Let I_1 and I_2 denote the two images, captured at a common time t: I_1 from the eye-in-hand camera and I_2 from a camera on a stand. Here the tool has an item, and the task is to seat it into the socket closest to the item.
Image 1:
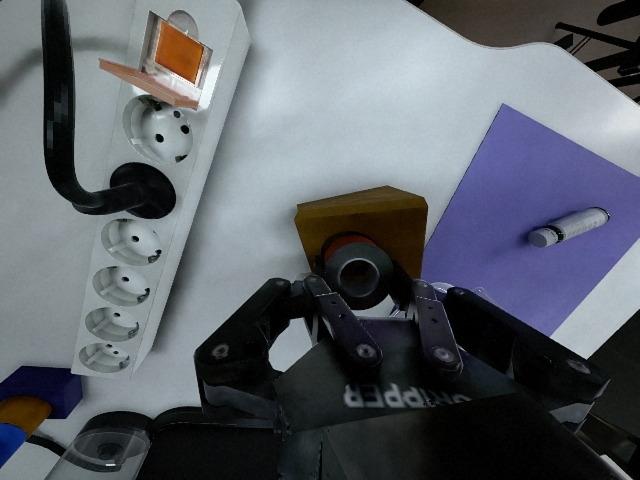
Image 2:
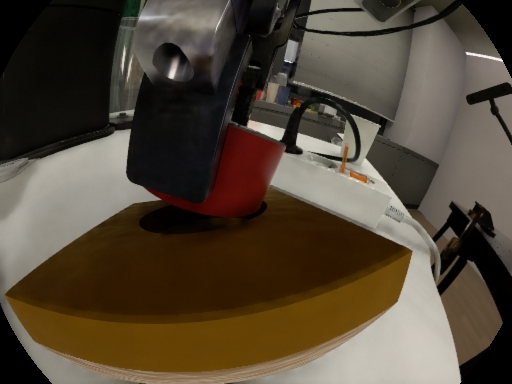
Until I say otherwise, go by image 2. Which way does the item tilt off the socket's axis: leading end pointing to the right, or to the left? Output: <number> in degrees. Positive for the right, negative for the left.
-23
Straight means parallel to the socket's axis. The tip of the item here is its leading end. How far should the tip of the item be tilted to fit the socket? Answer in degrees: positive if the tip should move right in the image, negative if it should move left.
+23°
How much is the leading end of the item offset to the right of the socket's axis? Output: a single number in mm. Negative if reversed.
0
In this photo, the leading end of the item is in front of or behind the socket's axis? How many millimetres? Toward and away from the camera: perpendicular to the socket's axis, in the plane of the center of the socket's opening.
in front, 3 mm
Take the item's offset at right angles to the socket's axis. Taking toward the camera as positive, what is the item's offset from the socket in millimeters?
3 mm
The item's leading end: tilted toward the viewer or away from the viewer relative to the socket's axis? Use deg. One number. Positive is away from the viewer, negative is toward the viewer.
18
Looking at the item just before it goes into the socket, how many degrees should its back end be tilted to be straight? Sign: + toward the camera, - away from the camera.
-18°
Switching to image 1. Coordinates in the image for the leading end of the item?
(352, 265)
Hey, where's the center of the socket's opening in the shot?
(349, 255)
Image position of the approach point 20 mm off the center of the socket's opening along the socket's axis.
(348, 272)
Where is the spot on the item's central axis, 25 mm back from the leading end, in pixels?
(358, 277)
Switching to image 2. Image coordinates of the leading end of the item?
(197, 180)
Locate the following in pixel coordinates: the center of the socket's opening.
(202, 210)
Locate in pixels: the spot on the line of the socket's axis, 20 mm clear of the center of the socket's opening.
(196, 161)
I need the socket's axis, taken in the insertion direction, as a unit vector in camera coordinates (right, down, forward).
[0.08, 0.98, 0.17]
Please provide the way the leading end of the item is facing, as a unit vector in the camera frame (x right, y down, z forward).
[-0.39, 0.87, 0.30]
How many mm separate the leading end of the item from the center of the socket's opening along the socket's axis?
13 mm
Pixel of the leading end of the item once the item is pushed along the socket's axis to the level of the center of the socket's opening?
(202, 212)
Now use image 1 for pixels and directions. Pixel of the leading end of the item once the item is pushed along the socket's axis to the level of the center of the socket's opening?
(353, 255)
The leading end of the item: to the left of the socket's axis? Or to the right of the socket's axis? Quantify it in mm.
right, 3 mm
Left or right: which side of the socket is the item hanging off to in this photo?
right
